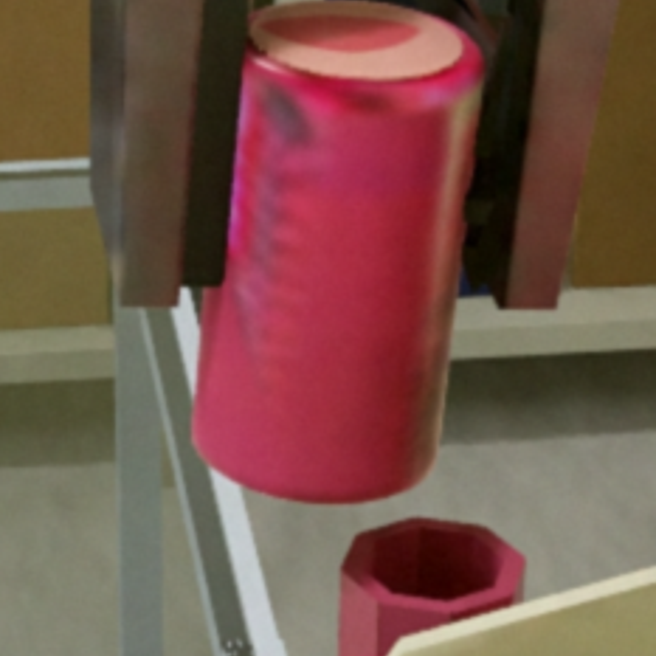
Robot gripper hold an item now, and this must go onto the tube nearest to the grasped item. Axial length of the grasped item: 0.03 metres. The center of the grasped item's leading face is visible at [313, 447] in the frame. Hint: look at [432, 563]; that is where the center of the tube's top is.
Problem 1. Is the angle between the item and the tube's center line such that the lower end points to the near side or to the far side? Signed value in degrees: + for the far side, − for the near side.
-1

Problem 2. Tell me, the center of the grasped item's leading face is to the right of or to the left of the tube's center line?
Left

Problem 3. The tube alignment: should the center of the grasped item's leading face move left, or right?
Right

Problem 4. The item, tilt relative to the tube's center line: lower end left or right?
Left

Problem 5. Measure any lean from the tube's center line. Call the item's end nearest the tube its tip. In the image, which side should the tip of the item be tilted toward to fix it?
Right

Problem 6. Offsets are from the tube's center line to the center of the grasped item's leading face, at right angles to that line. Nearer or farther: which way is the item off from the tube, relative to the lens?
Farther

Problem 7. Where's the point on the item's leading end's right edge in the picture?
[436, 459]

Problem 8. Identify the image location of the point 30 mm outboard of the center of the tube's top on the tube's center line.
[448, 167]

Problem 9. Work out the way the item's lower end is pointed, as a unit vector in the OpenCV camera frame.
[-0.05, 0.89, 0.44]

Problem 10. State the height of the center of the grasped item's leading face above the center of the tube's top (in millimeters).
8 mm

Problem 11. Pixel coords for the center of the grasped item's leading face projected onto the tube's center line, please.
[436, 466]

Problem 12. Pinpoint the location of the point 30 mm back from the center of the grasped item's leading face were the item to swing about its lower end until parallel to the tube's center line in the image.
[320, 42]

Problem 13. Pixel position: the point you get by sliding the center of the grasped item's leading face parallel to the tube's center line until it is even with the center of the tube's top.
[311, 543]
